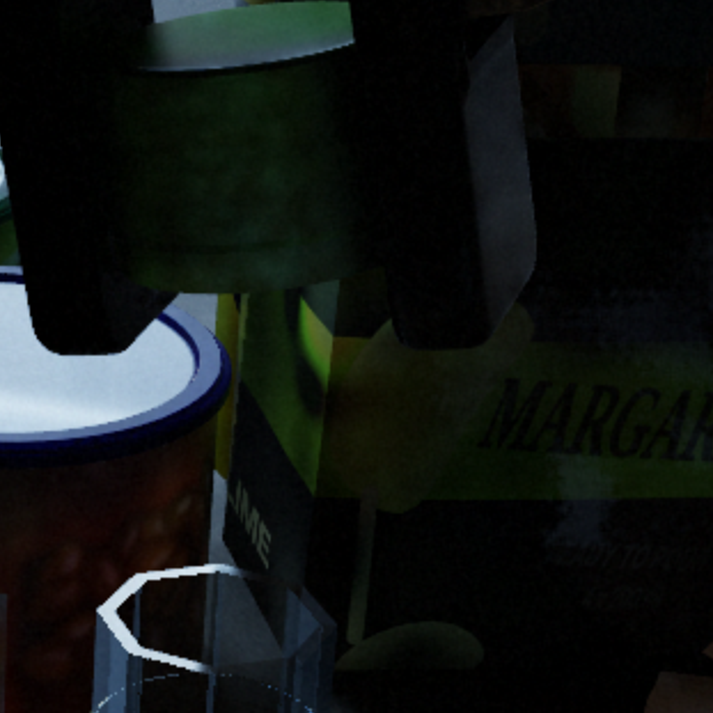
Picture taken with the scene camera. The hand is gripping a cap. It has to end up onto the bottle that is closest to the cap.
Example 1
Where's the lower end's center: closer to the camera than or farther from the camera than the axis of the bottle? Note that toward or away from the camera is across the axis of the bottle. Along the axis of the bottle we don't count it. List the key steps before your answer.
Lower end at (272, 248), bottle at (217, 617)
Gap along the axis ≈ 31.2 mm
Pushed straight on, it lands at (248, 584)
Its miss has a component of 35.3 px farther from the camera
Scale that way ≈ 5.26 px/mm
Offset = 35.3 / 5.26 = 6.7 mm
So: Farther

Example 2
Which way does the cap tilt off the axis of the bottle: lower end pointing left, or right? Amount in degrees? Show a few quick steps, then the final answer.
Lower end at (272, 248)
10 mm back along its center line: (258, 129)
If it were straight, that would be at (280, 131)
The difference has a component of 22.7 px left
At about 12.31 px/mm, that's 22.7 / 12.31 = 1.8 mm
Its tail end leans asin(1.8 / 10) = 10° that way, so its lower end points right
So: 10 degrees right

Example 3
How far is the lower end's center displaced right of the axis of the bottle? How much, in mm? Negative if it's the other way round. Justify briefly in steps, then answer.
Lower end at (272, 248), bottle at (217, 617)
Gap along the axis ≈ 31.2 mm
Pushed straight on, it lands at (248, 584)
Its miss has a component of 28.5 px right
Scale that way ≈ 11.51 px/mm
Offset = 28.5 / 11.51 = 2.5 mm
So: 2.5

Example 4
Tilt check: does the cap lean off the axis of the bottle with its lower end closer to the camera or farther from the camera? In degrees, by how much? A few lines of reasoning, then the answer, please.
If it were straight, the cap would be seen about 70° from end-on
It's seen about 75° from end-on
Its tail end leans 75 - 70 = 5° farther from the camera, so its lower end points closer to the camera
So: 5 degrees closer

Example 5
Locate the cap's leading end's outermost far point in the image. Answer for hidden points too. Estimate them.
(276, 208)

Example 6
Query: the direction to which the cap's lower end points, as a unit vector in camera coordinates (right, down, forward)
[0.12, 0.91, 0.40]

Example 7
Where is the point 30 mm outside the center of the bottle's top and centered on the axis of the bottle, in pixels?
(239, 289)
